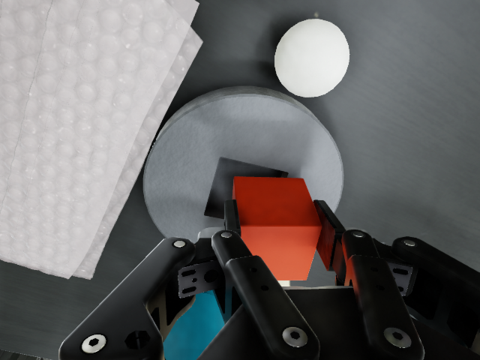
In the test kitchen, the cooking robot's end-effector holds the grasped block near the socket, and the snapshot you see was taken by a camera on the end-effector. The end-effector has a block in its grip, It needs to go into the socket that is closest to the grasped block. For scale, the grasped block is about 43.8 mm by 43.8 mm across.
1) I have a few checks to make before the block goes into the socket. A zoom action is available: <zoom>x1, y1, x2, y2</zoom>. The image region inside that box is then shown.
<zoom>200, 60, 410, 270</zoom>
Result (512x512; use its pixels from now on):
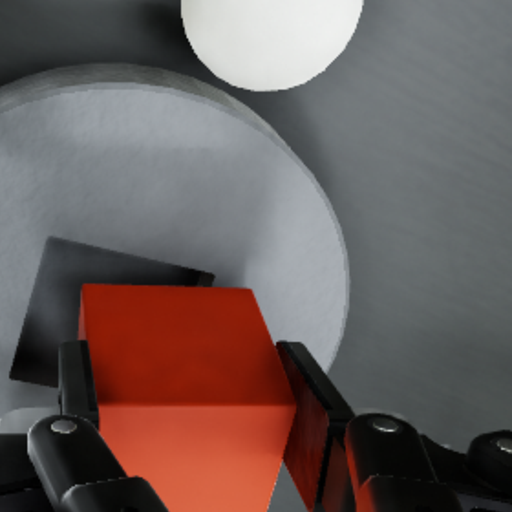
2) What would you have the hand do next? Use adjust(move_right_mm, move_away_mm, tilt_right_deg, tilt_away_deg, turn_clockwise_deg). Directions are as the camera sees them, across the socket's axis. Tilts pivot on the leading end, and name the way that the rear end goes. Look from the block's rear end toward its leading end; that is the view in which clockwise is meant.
adjust(-11.9, -7.1, 1, -6, 12)
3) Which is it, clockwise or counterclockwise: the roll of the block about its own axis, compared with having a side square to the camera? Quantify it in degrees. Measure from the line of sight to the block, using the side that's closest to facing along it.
clockwise, 15 degrees
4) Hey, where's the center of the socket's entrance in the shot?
(108, 328)
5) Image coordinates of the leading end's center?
(157, 351)
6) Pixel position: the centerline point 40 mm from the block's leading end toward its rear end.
(180, 464)
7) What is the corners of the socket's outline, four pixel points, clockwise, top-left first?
(47, 235), (216, 274), (162, 408), (8, 378)
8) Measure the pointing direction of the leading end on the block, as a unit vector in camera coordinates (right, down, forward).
[-0.06, -0.57, 0.82]
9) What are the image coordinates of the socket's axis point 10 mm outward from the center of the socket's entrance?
(111, 348)
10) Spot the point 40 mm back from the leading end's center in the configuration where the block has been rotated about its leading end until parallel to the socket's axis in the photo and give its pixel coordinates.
(180, 451)
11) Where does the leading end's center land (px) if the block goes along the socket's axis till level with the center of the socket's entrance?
(155, 341)
